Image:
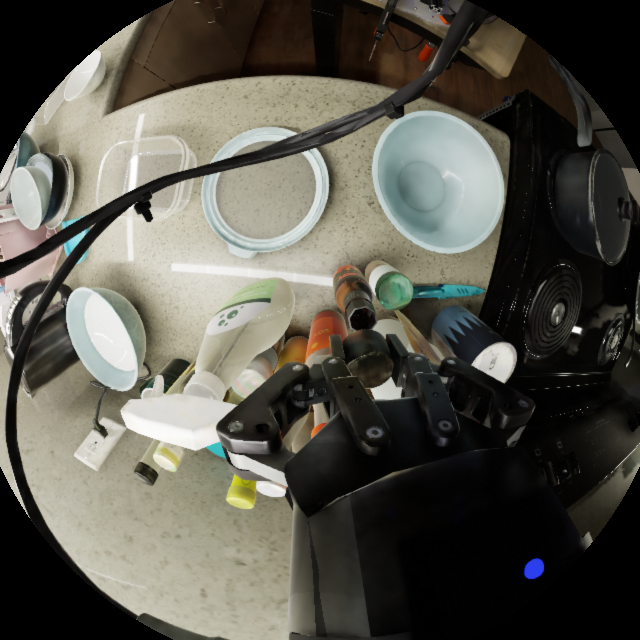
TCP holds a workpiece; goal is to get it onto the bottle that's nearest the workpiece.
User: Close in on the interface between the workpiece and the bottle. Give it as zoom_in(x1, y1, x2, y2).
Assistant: zoom_in(290, 260, 420, 390)
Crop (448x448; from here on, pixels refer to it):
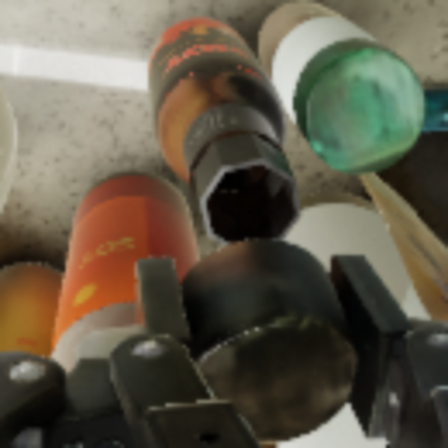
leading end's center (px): (253, 304)
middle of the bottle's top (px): (251, 207)
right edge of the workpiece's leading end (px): (331, 281)
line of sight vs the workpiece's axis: 41 deg
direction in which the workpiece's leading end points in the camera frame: [-0.01, -0.54, 0.84]
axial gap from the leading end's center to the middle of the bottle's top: 56 mm
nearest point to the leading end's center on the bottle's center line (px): (287, 313)
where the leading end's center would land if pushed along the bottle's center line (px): (224, 199)
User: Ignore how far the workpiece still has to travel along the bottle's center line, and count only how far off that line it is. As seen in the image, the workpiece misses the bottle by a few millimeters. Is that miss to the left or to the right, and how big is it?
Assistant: To the left, 6 mm
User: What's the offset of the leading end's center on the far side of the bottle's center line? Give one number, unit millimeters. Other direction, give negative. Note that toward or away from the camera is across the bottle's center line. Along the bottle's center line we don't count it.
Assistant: -5
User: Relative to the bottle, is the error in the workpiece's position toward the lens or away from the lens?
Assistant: Toward the lens
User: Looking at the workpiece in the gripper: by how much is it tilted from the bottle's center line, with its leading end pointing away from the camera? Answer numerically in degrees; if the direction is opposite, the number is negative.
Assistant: -9
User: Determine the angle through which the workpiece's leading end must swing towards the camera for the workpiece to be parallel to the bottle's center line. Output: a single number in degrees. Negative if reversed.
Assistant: -9
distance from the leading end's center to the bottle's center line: 8 mm
